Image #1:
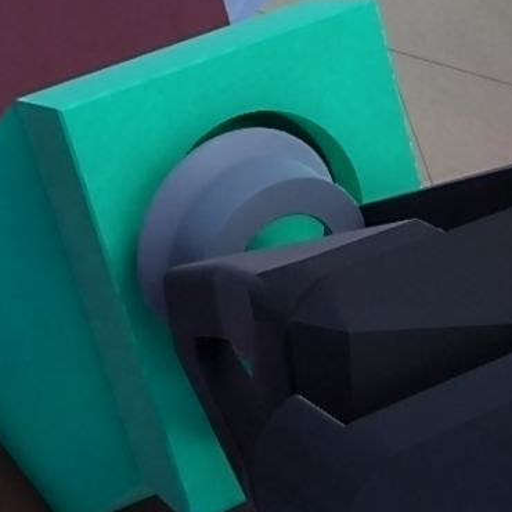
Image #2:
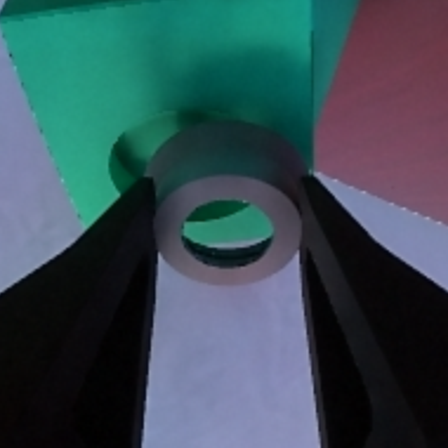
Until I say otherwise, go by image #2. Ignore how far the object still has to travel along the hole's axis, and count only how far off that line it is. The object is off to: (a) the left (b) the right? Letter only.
b
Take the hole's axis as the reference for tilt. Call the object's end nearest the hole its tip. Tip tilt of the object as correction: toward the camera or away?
As correction, the tip should be tilted 12° toward the camera.
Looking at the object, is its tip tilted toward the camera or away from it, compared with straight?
away
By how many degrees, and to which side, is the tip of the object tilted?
3° to the right
